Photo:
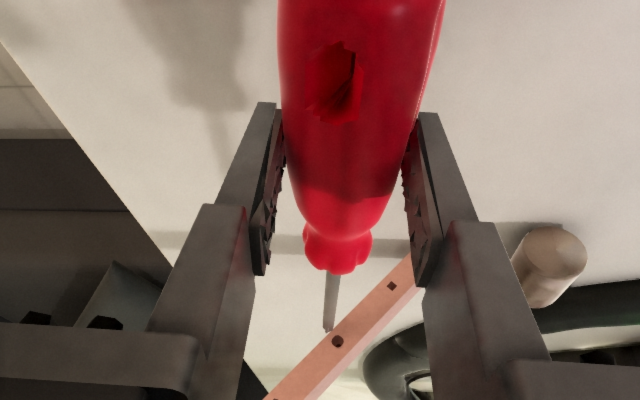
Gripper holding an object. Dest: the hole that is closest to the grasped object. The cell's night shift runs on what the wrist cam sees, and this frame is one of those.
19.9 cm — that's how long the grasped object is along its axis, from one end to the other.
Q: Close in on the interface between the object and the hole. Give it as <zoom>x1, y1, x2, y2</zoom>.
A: <zoom>290, 280, 390, 380</zoom>
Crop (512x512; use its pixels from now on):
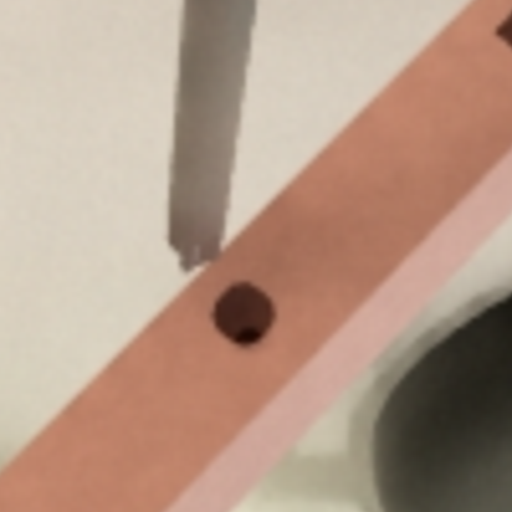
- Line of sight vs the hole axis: 18 degrees
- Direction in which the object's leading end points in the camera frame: [-0.02, 0.56, 0.83]
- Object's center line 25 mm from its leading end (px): [201, 180]
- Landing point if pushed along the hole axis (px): [196, 282]
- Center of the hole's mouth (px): [243, 314]
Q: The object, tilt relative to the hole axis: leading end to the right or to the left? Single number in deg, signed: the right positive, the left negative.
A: -6
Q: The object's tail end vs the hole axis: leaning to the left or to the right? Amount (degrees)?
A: 6 degrees right
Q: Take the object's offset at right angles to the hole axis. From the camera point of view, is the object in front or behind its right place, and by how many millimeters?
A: Behind, 4.2 mm
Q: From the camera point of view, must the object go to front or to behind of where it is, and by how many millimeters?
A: To front, 4.2 mm
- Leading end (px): [191, 262]
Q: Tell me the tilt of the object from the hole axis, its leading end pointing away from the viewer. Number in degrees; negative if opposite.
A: 3
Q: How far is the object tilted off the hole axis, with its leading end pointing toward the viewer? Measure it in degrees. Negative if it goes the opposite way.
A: -3
